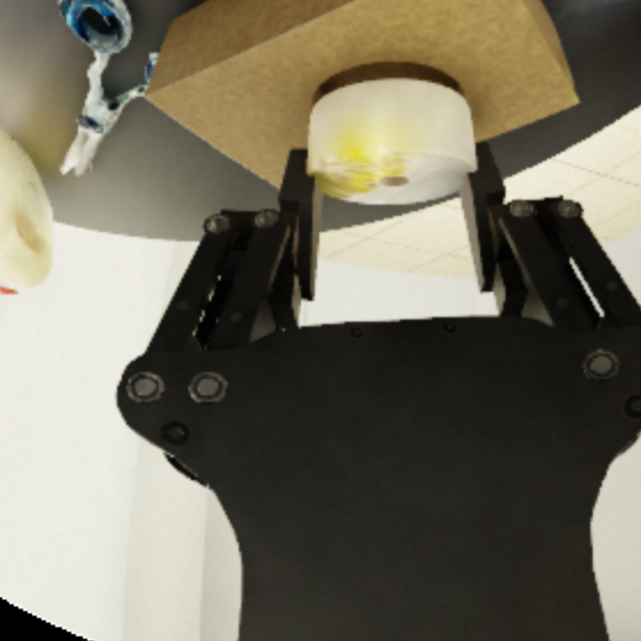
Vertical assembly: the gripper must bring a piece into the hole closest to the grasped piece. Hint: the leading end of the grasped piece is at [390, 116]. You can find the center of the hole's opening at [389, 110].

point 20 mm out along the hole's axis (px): [390, 174]
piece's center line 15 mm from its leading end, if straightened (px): [391, 166]
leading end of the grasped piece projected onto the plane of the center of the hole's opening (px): [390, 102]
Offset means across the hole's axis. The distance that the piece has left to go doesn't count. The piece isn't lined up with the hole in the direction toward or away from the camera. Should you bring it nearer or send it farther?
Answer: Farther
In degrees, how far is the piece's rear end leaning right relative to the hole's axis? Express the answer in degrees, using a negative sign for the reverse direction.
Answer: 0
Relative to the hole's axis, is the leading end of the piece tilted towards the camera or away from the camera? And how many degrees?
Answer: towards, 8°
